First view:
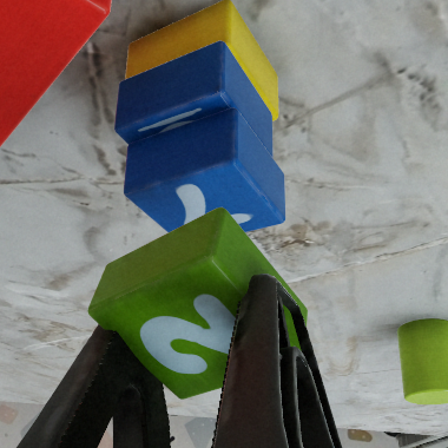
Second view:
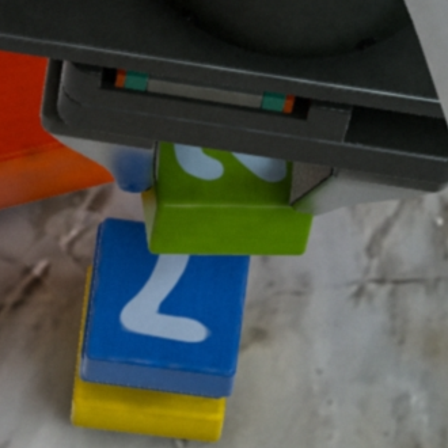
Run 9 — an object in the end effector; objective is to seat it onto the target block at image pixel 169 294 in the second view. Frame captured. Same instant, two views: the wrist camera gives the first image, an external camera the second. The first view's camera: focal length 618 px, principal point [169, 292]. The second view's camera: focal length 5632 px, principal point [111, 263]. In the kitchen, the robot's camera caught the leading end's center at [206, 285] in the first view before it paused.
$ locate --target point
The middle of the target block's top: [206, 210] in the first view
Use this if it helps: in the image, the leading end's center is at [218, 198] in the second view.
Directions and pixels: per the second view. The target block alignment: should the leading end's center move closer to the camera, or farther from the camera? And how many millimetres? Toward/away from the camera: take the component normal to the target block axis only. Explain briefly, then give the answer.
The second view: leading end at [218, 198], target block at [169, 294]
The first view: leading end at [206, 285], target block at [206, 210]
Let g be the gap along the axis, d the offset away from the second view's camera, and s the offset to the right in the second view
s ≈ 6.2 mm
In the second view it looks 18.4 mm out along the axis: 0.33 g + 0.94 d - 0.01 s = 18.4
In the first view it looks 14.2 mm out along the axis: 0.85 g - 0.46 d - 0.24 s = 14.2
Solving: g = 24.4 mm, d = 11.1 mm
=> 11.1 mm closer
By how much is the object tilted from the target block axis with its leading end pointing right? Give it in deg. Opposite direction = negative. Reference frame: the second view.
-2
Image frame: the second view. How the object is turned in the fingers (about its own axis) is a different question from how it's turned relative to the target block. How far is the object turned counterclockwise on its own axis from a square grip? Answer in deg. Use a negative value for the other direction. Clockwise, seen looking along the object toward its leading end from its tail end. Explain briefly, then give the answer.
Across its leading end, its midline runs from [139, 197] to [296, 199]
Square in the fingers, that would run from [139, 186] to [296, 210]
So it's rolled about 11° counterclockwise
=> 11
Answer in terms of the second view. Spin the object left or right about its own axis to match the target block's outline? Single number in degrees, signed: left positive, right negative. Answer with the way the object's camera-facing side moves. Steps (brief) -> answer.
Across its leading end, its midline runs from [139, 197] to [296, 199]
Matched to the target block, that would run from [139, 187] to [296, 209]
So it's rolled about 10° right
=> 10
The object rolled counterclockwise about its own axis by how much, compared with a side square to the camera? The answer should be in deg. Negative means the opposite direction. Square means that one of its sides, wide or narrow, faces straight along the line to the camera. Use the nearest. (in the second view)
15
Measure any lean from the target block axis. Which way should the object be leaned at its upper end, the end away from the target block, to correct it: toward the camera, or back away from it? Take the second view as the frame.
Toward the camera
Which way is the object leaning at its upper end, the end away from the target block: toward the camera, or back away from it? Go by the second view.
Back away from it
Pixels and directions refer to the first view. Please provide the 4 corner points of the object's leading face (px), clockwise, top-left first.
[104, 262], [223, 201], [311, 308], [193, 351]
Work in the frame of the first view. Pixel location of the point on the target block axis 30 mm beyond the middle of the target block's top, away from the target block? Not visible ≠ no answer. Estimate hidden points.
[203, 335]
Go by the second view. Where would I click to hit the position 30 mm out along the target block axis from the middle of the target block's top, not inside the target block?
[177, 240]
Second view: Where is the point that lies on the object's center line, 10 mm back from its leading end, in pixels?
[226, 161]
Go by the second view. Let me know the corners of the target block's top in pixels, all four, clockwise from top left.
[102, 215], [252, 232], [237, 375], [85, 358]
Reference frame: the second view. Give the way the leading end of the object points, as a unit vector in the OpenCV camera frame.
[-0.12, 0.66, 0.74]
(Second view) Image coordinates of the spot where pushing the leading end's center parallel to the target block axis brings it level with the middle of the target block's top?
[211, 243]
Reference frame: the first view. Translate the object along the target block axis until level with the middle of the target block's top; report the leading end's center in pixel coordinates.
[209, 178]
